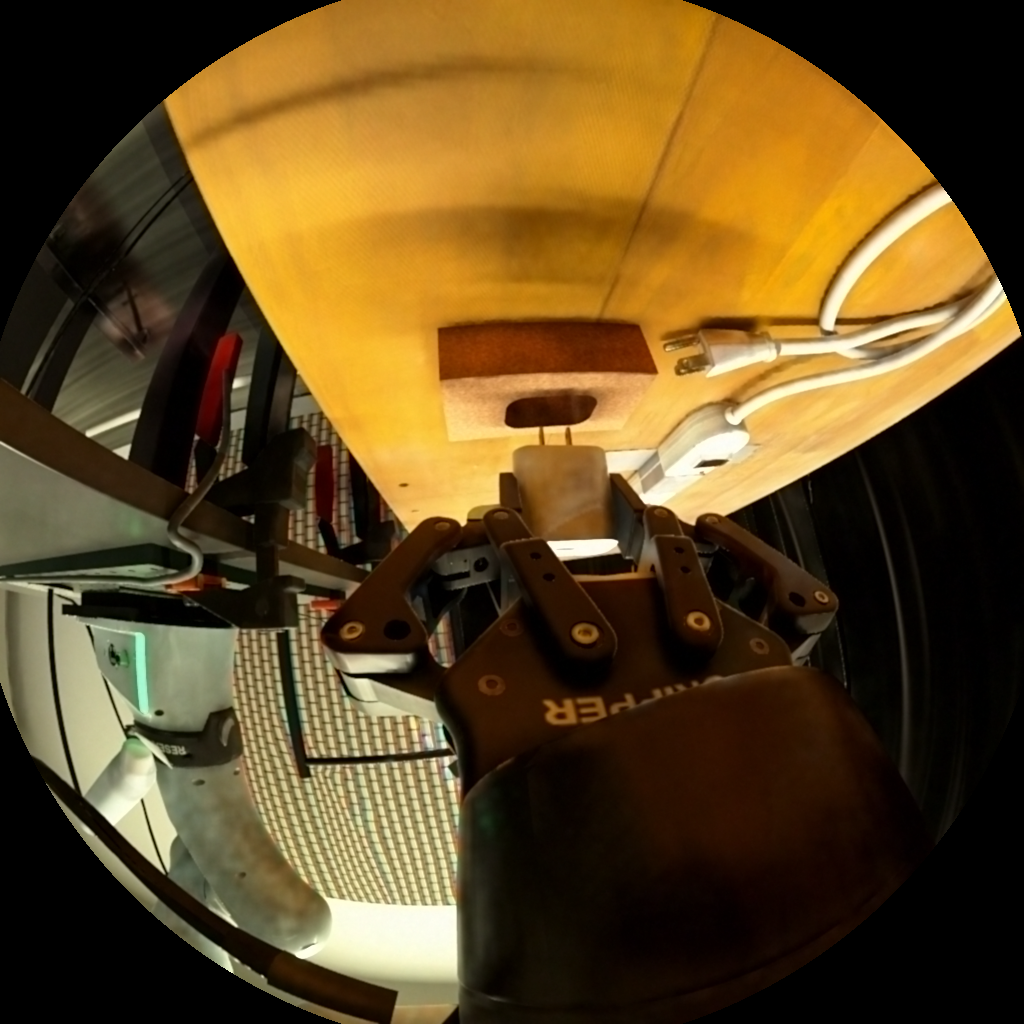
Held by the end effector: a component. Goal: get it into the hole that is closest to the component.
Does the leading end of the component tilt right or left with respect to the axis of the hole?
right
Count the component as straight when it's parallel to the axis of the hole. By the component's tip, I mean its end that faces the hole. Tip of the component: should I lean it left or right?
Left.
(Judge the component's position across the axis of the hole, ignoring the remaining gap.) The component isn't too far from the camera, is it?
Yes, it is.
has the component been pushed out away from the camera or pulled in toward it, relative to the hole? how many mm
pushed out away from the camera, 1.5 mm
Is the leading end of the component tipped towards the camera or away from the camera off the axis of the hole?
away
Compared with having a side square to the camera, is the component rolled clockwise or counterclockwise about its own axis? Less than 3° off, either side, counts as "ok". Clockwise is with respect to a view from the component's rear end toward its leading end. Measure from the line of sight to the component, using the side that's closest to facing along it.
clockwise
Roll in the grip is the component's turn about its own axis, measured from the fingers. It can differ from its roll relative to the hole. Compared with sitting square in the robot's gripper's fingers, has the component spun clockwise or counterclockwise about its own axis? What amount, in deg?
clockwise, 1.6°
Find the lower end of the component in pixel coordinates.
(554, 428)
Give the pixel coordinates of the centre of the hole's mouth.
(550, 412)
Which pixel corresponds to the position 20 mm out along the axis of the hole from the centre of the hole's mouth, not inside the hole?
(558, 450)
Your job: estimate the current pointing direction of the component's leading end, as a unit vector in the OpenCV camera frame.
[-0.04, -0.95, 0.31]
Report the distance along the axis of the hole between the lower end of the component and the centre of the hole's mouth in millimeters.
7.9 mm
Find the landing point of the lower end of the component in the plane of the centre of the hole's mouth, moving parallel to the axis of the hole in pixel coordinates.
(551, 414)
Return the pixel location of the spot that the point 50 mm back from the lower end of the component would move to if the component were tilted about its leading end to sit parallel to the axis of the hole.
(573, 532)
